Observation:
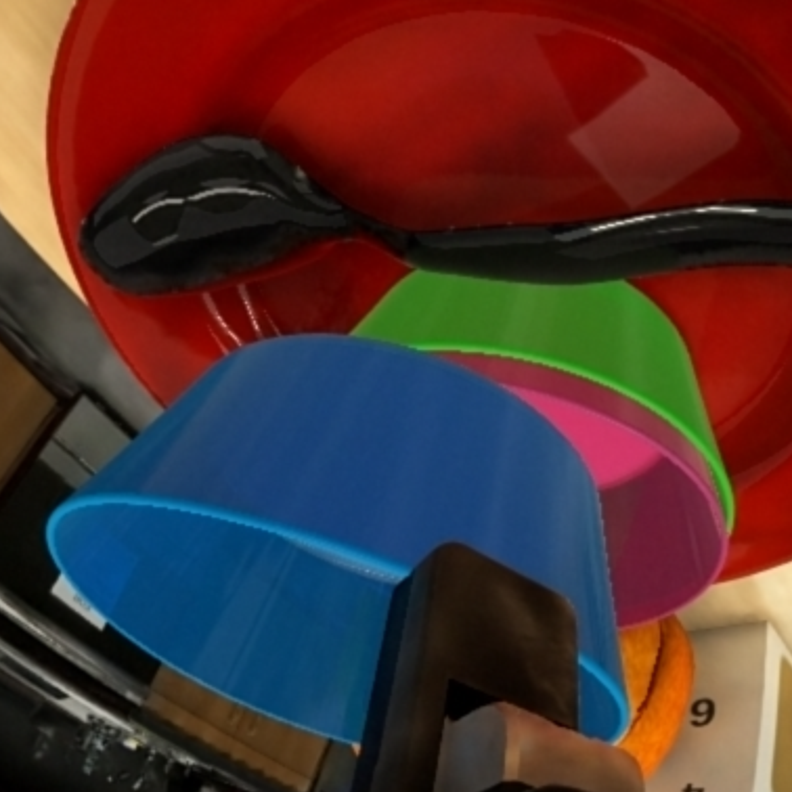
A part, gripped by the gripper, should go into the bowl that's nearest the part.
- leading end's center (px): [389, 480]
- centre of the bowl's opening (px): [485, 536]
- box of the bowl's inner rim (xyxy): [271, 379, 717, 632]
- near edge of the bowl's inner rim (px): [546, 395]
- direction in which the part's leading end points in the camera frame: [0.26, -0.67, 0.69]
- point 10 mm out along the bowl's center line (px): [476, 570]
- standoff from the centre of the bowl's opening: 3.3 mm
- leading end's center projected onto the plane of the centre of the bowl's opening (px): [393, 469]
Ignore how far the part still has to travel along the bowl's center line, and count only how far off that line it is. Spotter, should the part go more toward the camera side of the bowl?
No
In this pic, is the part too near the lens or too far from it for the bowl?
Too near
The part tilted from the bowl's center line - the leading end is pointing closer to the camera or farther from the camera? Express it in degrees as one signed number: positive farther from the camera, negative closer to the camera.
0
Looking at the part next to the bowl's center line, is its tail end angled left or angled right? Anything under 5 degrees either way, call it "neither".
neither
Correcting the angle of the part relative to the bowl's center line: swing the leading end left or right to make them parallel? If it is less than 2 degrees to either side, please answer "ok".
ok
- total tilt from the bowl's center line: 1 degree
